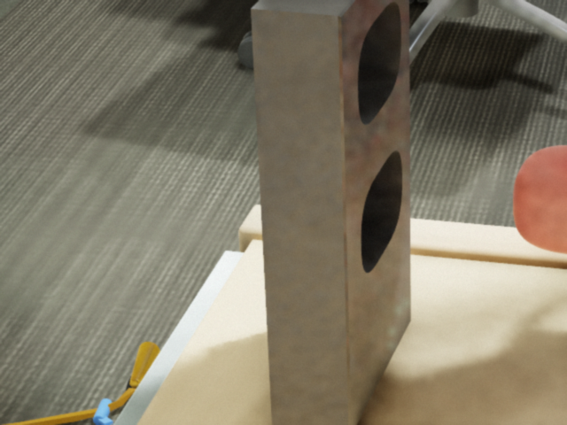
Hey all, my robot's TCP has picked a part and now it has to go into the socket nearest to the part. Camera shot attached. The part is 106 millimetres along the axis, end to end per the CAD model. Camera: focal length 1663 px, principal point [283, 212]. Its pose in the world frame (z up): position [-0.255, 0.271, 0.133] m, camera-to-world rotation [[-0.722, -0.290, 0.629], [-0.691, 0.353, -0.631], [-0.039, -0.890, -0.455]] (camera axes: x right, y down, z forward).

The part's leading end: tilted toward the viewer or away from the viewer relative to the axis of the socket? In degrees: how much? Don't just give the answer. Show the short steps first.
If it were straight, the part would be seen about 80° from end-on
It's seen about 80° from end-on
Its back end leans 80 - 80 = 0°
=> 0 degrees

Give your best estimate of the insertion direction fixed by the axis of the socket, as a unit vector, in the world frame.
[0.91, 0.42, 0.00]

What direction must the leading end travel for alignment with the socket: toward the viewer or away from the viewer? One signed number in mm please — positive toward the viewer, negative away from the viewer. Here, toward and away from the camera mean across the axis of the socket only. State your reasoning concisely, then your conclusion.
Leading end at [514, 192], socket at [382, 210]
Gap along the axis ≈ 35.0 mm
Pushed straight in, it lands at [380, 177]
Its miss has a component of 5.6 px toward the viewer
Scale that way ≈ 0.96 px/mm
Offset = 5.6 / 0.96 = 5.8 mm
=> -5.8

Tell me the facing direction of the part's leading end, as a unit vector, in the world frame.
[0.90, 0.43, 0.00]

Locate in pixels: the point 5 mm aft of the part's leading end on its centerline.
[534, 194]

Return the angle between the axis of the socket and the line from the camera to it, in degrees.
76

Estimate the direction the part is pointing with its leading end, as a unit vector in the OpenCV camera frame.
[-0.95, -0.11, 0.30]

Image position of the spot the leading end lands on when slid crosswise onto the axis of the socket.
[515, 226]

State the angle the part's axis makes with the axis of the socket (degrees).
0
